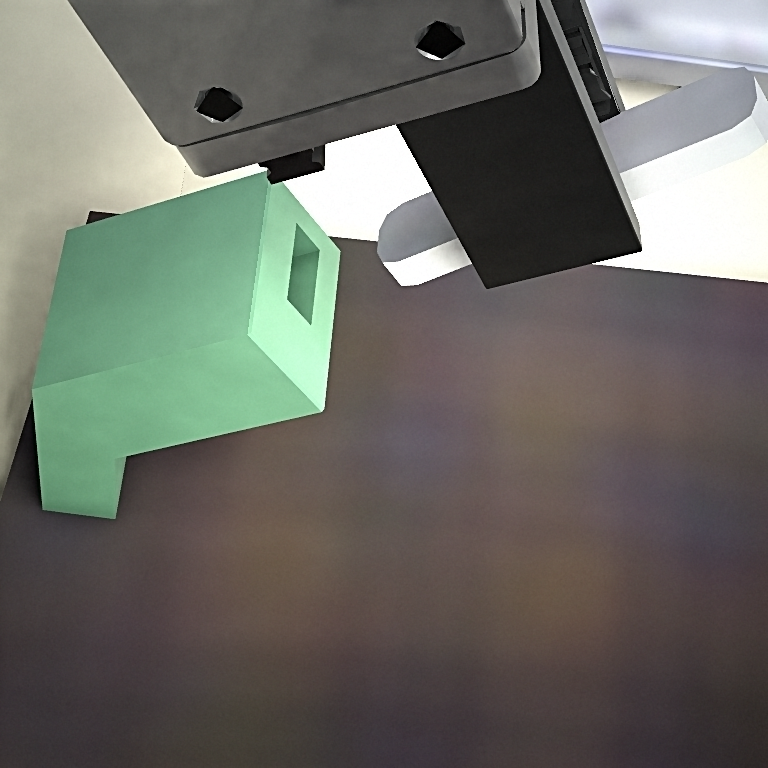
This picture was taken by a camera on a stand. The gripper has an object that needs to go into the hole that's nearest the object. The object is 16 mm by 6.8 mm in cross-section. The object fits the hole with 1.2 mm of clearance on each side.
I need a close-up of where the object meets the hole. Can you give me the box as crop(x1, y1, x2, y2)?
crop(280, 140, 570, 430)
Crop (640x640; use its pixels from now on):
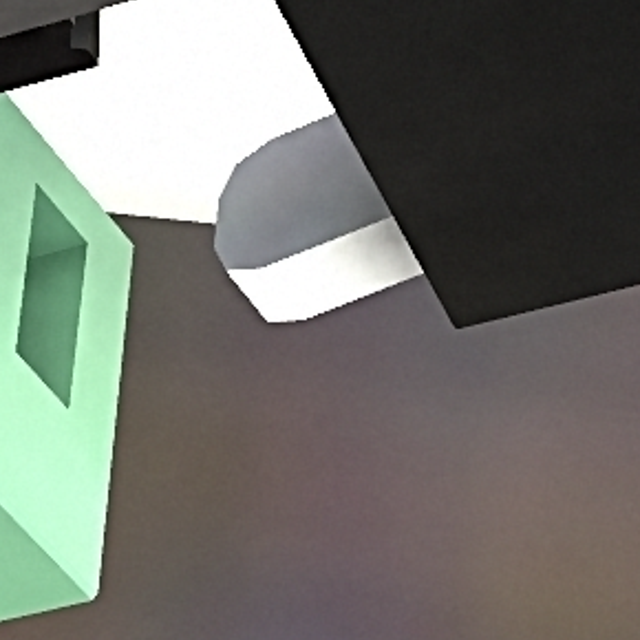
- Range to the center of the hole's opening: 32.6 cm
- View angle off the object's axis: 67°
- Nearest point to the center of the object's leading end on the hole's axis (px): [234, 247]
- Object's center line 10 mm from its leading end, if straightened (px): [342, 220]
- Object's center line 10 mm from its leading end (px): [337, 207]
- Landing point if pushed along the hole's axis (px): [55, 296]
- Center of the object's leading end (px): [237, 248]
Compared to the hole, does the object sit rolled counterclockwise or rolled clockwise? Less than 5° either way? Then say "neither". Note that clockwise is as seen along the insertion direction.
Clockwise
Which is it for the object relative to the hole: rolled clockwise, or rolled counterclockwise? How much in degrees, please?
7° clockwise
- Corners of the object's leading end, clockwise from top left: [220, 170], [261, 221], [253, 327], [211, 276]
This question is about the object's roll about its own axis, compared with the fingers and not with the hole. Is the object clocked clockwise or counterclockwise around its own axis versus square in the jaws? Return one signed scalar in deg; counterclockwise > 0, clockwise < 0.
-6
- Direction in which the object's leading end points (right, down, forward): [-0.85, 0.31, 0.42]
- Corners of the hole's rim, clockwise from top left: [36, 182], [87, 242], [68, 410], [15, 351]
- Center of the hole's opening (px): [52, 295]
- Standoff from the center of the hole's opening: 18 mm
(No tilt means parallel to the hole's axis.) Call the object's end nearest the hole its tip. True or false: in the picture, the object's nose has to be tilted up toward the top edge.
True
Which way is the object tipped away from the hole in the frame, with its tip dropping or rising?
dropping
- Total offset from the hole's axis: 0 mm
